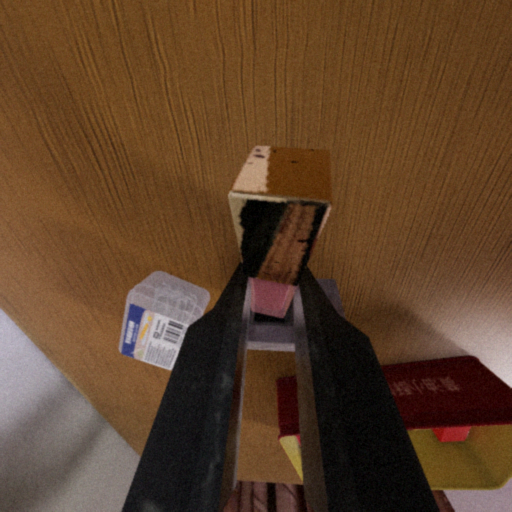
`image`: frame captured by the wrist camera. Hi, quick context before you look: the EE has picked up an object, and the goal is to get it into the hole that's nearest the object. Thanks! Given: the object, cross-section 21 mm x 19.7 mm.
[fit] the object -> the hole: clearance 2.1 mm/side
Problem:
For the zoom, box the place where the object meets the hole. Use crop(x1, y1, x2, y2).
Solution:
crop(220, 190, 370, 340)
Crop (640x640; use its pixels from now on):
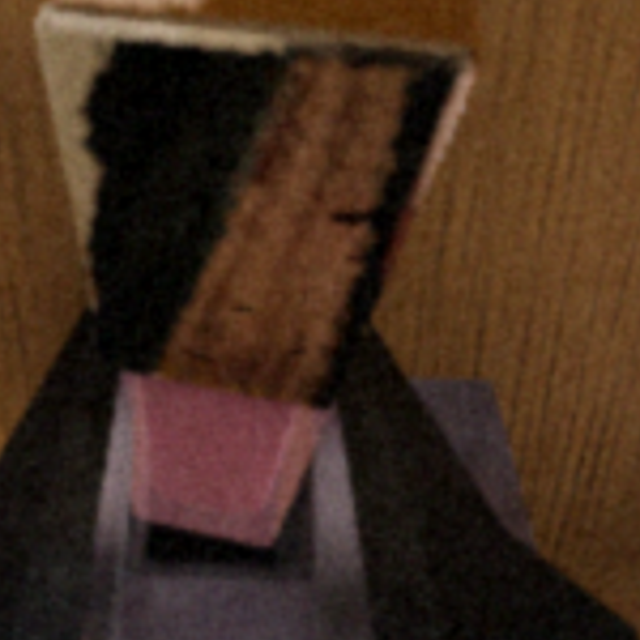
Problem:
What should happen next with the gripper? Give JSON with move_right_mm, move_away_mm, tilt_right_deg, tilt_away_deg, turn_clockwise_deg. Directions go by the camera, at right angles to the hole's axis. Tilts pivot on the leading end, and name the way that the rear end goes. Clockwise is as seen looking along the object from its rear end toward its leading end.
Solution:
{"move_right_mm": 0.4, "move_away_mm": 0.0, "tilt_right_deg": 0, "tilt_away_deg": 1, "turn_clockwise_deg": -10}
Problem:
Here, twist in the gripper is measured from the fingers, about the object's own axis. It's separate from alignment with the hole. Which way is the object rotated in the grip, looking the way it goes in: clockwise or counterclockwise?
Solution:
clockwise
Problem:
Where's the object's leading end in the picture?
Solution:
(214, 462)
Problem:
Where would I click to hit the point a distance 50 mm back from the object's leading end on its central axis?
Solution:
(236, 263)
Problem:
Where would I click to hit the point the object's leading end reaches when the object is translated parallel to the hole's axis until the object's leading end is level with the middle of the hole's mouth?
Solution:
(212, 477)
